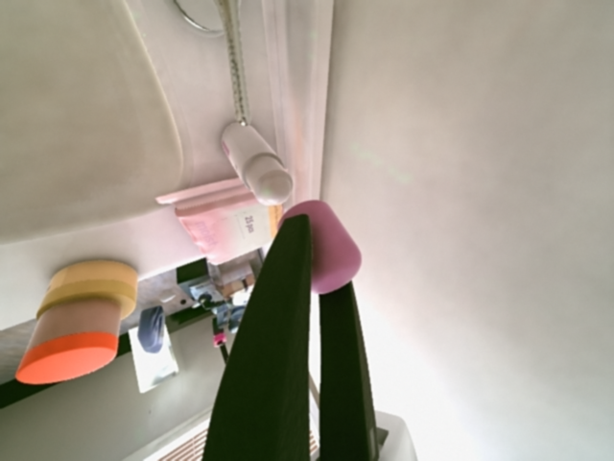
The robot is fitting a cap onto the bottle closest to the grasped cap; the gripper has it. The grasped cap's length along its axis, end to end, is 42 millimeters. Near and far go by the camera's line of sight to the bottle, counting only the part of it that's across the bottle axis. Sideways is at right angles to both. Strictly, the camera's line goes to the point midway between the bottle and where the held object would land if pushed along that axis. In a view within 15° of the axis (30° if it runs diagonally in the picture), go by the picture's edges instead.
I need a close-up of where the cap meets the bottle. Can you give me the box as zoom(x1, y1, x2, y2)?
zoom(230, 180, 350, 300)
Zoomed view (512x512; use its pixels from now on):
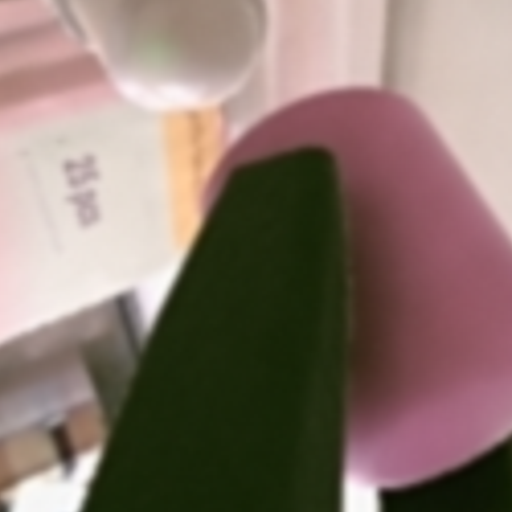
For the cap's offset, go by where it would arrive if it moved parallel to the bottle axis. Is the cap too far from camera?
Yes
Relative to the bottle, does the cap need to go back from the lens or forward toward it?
Forward toward the lens, 2 mm.
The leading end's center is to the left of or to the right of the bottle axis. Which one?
right
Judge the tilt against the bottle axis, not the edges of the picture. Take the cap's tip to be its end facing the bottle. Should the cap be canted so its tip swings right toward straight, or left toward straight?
Left
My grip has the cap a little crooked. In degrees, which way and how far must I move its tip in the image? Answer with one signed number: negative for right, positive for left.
6.6°
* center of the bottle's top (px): [214, 74]
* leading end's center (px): [322, 187]
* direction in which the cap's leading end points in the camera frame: [-0.37, -0.70, 0.61]
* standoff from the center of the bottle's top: 31 mm
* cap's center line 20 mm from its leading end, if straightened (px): [393, 283]
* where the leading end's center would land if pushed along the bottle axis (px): [235, 71]
